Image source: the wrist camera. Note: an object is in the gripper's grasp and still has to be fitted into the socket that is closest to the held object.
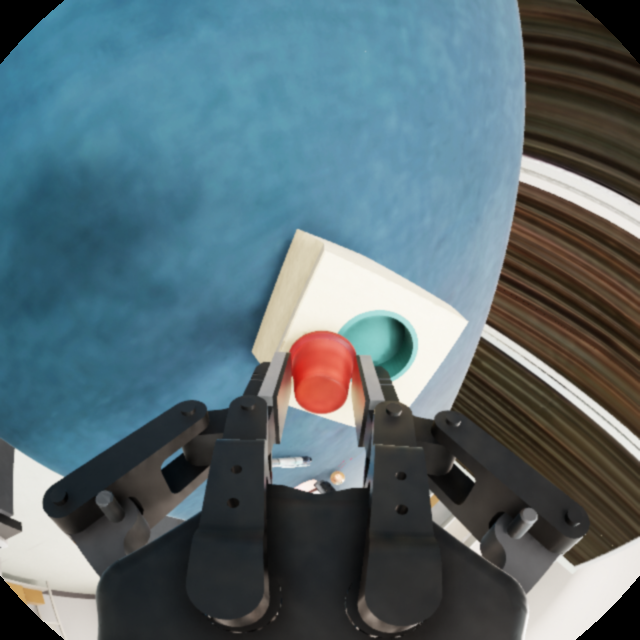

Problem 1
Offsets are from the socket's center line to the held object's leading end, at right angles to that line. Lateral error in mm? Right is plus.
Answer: -26.5 mm
